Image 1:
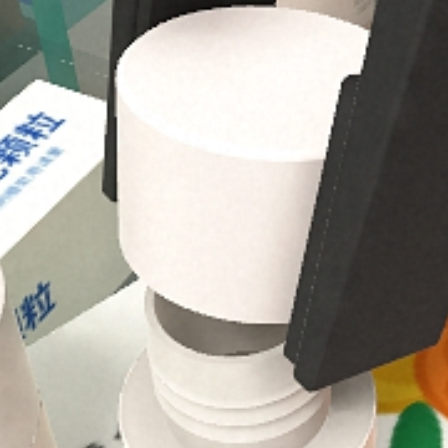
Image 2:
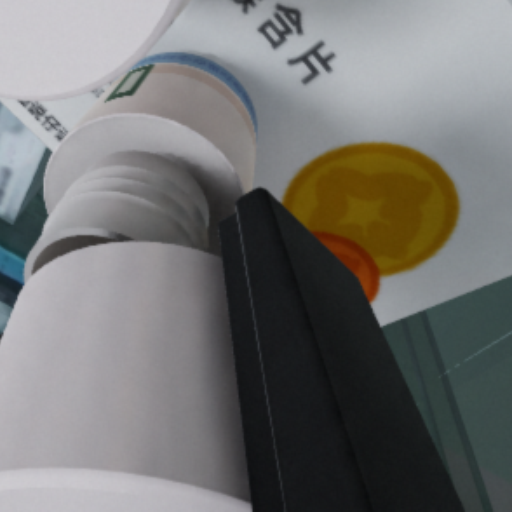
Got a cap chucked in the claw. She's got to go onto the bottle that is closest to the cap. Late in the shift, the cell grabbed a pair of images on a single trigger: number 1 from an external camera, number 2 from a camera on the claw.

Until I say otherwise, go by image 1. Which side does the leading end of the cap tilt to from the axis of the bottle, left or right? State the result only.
Left
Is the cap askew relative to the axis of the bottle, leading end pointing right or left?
Left
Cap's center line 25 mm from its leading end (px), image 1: (270, 81)
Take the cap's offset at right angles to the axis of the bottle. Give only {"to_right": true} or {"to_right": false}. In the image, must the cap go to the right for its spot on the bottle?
{"to_right": false}
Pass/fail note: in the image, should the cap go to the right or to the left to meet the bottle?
To the left
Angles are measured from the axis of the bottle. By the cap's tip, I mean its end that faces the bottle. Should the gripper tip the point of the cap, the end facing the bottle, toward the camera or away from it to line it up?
Away from it
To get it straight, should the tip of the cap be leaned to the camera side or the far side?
Lean it 6° to the far side.
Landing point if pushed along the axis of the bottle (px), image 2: (158, 321)
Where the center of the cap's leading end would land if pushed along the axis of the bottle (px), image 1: (261, 251)
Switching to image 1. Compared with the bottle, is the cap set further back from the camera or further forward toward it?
Further back
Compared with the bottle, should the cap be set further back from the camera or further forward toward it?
Further forward
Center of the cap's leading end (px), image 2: (152, 341)
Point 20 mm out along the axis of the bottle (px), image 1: (224, 187)
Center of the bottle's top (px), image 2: (103, 298)
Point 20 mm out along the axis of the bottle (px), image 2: (50, 418)
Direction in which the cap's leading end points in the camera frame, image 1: [-0.07, 0.80, 0.59]
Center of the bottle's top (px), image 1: (235, 293)
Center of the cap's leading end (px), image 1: (259, 233)
